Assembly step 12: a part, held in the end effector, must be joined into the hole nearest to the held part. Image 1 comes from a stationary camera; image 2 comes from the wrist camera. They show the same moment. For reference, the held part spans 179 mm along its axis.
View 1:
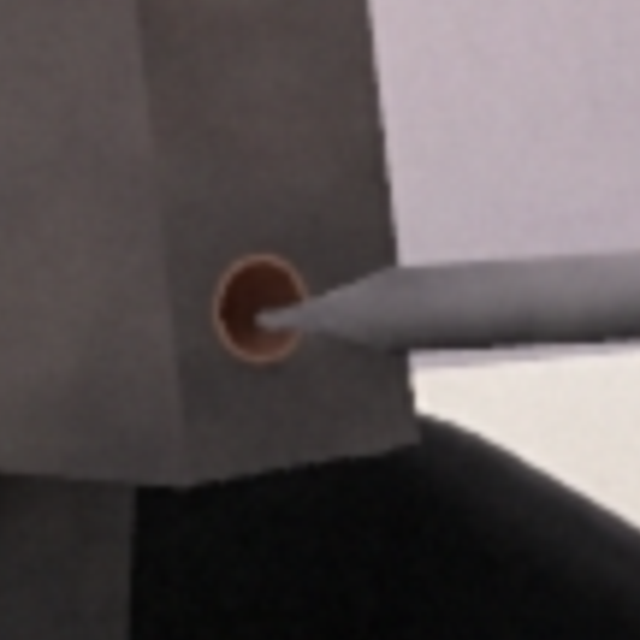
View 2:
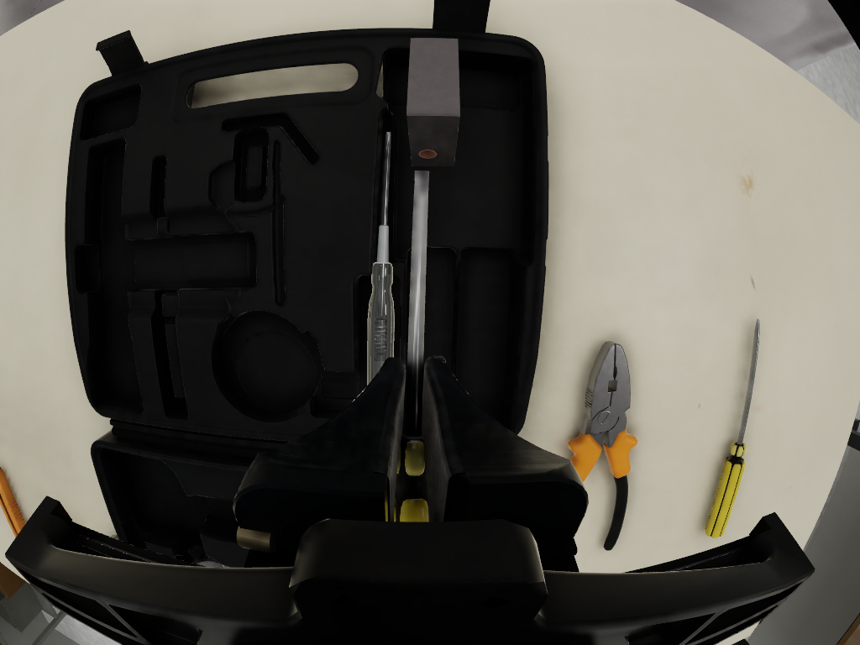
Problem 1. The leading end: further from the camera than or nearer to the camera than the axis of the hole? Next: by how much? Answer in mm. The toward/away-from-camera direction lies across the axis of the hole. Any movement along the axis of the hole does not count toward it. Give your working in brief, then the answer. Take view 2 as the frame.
View 2: leading end at (422, 171), hole at (427, 154)
View 1: leading end at (294, 316), hole at (261, 308)
Let g be the gap along the axis, d the offset away from view 2's camera, and s the offset to the right in view 2
s ≈ -1.9 mm
In view 2 it looks 6.3 mm out along the axis: 0.87 g + 0.49 d = 6.3
In view 1 it looks 0.4 mm across the axis (down is positive): 0.99 d - 0.16 s = 0.4
Solving: g = 7.2 mm, d = 0.1 mm
Answer: Further, 0.1 mm
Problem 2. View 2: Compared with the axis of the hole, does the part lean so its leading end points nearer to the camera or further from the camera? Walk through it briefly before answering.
If it were straight, the part would be seen about 63° from end-on
It's seen about 60° from end-on
Its back end leans 63 - 60 = 3° nearer to the camera, so its leading end points further from the camera
Answer: Further
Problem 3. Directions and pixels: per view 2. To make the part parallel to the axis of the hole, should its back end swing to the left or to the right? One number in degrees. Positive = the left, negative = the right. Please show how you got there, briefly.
Leading end at (422, 171)
50 mm back along its center line: (417, 309)
If it were straight, that would be at (419, 310)
The difference has a component of 2.1 px to the left
At about 3.1 px/mm, that's 2.1 / 3.1 = 0.7 mm
Its back end leans asin(0.7 / 50) = 1° that way, so its leading end points to the right
Answer: -1
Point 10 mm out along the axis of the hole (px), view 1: (347, 312)
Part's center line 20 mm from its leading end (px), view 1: (467, 305)
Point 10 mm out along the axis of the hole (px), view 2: (427, 178)
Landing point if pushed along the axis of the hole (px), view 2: (422, 154)
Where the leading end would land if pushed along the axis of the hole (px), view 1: (233, 313)
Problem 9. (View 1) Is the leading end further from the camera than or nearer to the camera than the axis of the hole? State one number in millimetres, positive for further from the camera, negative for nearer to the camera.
-1.9
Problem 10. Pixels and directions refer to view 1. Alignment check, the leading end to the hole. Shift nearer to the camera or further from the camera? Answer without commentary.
Further
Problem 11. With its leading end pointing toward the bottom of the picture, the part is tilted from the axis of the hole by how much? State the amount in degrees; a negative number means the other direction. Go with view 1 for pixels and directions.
3
